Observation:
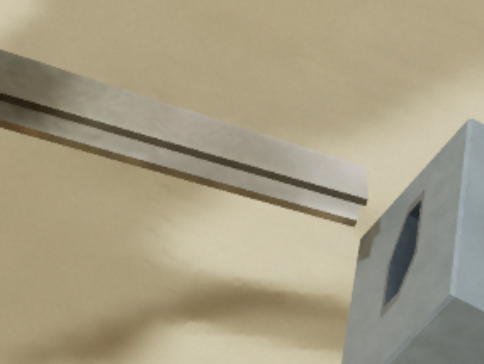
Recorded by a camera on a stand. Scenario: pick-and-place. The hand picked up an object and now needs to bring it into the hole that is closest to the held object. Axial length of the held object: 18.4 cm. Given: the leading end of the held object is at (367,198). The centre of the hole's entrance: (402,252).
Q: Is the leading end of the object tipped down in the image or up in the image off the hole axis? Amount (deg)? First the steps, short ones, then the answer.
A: Leading end at (367,198)
30 mm back along its center line: (155,136)
If it were straight, that would be at (173,103)
The difference has a component of 38.2 px down in the image
At about 7.51 px/mm, that's 38.2 / 7.51 = 5.1 mm
Its back end leans asin(5.1 / 30) = 10° that way, so its leading end points up in the image
Answer: up, 10°
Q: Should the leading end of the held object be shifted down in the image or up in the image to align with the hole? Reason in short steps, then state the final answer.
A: Leading end at (367,198), hole at (402,252)
Gap along the axis ≈ 6.4 mm
Pushed straight in, it lands at (406,218)
Its miss has a component of 32.5 px up in the image
Scale that way ≈ 7.34 px/mm
Offset = 32.5 / 7.34 = 4.4 mm
Answer: down
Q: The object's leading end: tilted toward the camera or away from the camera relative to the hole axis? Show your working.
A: If it were straight, the object would be seen about 73° from end-on
It's seen about 85° from end-on
Its back end leans 85 - 73 = 12° away from the camera, so its leading end points toward the camera
Answer: toward
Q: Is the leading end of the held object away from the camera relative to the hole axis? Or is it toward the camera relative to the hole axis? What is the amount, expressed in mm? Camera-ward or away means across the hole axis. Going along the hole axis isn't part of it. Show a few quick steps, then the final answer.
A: Leading end at (367,198), hole at (402,252)
Gap along the axis ≈ 6.4 mm
Pushed straight in, it lands at (406,218)
Its miss has a component of 11.7 px away from the camera
Scale that way ≈ 2.33 px/mm
Offset = 11.7 / 2.33 = 5.0 mm
Answer: away, 5.0 mm
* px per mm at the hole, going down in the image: 7.4
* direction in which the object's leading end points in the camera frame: [0.95, 0.29, 0.14]
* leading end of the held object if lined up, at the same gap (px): (362,233)
